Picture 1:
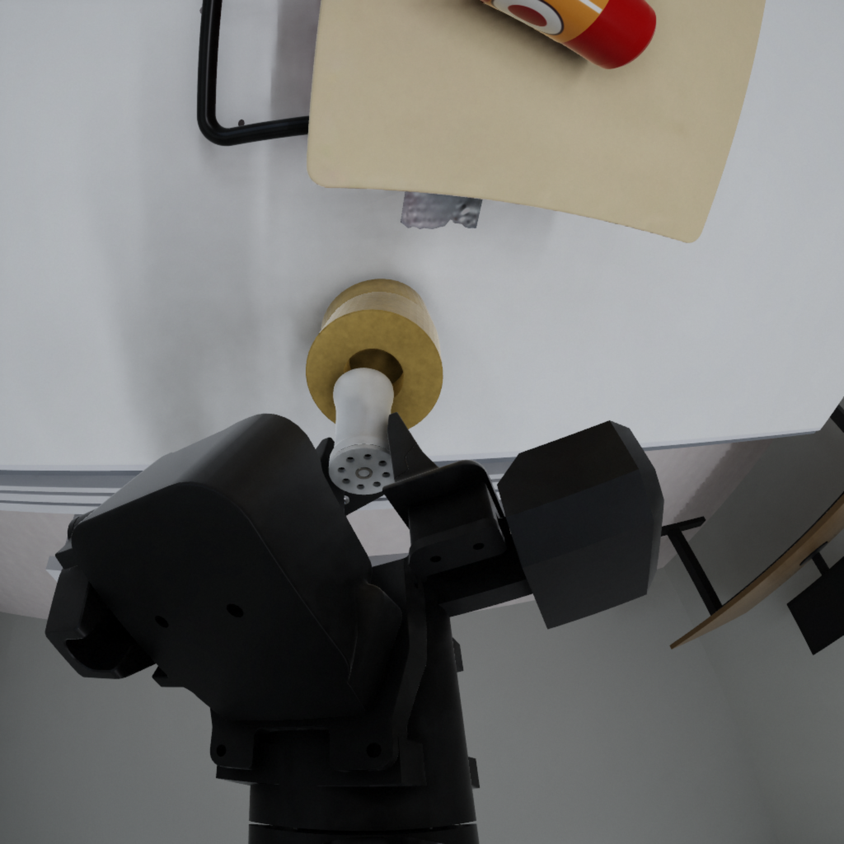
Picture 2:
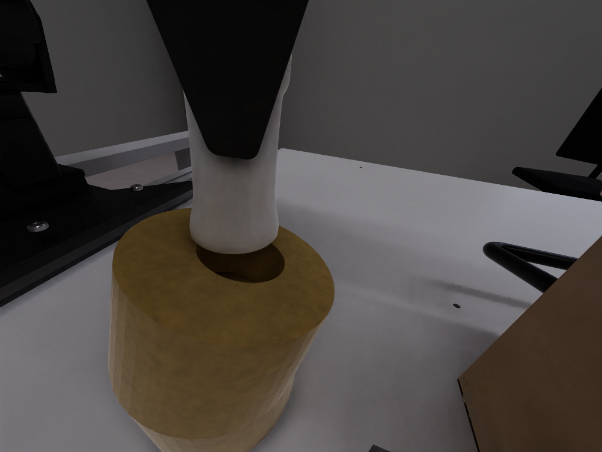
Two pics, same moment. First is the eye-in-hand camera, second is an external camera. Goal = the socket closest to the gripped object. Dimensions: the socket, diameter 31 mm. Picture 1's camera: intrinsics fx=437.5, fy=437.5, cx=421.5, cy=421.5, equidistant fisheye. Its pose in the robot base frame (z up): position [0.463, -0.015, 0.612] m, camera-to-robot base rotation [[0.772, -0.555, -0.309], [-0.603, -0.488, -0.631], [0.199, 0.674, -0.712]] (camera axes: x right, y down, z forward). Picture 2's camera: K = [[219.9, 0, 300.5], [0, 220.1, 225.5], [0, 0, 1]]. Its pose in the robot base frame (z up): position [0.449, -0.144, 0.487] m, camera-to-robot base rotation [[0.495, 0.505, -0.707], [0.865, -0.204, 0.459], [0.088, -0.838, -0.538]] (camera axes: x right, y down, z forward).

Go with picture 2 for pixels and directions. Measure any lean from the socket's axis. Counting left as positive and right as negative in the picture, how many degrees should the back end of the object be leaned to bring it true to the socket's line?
-14°
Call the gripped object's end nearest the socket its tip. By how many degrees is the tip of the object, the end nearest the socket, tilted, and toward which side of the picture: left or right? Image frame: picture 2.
14° to the right
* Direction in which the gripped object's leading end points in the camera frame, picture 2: [-0.13, 0.88, 0.45]
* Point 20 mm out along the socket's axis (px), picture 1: (369, 394)
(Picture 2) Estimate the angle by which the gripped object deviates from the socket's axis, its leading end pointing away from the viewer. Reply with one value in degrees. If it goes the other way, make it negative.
3
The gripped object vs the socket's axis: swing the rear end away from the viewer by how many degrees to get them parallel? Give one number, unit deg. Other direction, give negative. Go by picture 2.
3
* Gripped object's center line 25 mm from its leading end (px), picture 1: (363, 423)
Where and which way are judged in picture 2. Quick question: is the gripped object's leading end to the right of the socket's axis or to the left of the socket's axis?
Left
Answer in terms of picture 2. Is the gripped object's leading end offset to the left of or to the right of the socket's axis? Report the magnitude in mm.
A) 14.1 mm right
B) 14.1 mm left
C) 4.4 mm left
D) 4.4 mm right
C
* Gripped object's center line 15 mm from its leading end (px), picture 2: (236, 193)
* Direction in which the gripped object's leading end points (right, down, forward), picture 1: [-0.10, -0.66, 0.74]
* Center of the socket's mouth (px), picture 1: (373, 377)
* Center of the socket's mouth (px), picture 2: (243, 252)
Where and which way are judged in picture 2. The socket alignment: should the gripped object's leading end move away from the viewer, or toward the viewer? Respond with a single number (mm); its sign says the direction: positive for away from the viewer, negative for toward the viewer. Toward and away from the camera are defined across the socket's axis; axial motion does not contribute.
-6.2
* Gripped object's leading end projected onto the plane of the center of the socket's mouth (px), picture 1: (364, 387)
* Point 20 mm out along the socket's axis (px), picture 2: (259, 201)
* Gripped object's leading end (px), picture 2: (236, 232)
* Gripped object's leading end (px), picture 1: (363, 390)
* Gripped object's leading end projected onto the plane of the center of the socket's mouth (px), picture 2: (234, 240)
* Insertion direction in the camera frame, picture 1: [0.00, -0.49, 0.87]
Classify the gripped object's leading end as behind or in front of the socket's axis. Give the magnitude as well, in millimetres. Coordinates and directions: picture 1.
6.9 mm behind
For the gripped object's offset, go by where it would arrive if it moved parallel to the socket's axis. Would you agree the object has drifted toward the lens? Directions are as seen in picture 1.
No
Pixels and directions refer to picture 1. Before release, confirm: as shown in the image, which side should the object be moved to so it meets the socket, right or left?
Right
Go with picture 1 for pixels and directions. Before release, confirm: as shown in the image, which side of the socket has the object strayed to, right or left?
Left
